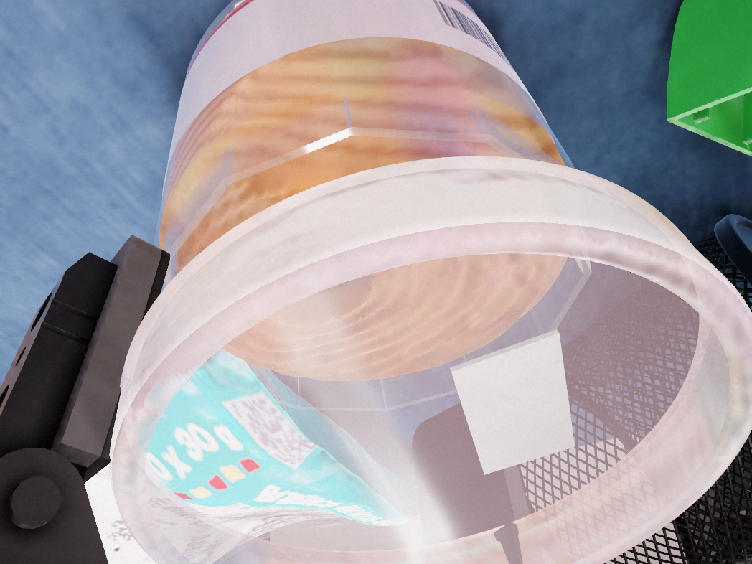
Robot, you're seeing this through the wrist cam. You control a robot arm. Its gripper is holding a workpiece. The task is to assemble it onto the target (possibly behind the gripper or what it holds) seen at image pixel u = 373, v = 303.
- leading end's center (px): [414, 410]
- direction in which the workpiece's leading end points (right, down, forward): [-0.08, -0.57, 0.82]
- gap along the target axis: 24.5 mm
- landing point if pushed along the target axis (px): [388, 286]
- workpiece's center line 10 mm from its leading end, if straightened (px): [428, 476]

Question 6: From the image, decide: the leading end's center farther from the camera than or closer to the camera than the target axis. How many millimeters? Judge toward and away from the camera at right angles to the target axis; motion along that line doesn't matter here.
closer, 4.1 mm

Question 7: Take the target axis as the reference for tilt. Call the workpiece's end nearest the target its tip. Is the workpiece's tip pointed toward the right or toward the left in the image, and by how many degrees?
Toward the left, 4°

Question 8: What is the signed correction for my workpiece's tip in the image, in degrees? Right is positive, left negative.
4°

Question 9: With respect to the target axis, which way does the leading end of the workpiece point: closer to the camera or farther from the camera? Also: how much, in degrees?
farther, 7°

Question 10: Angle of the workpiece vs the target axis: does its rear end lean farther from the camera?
no
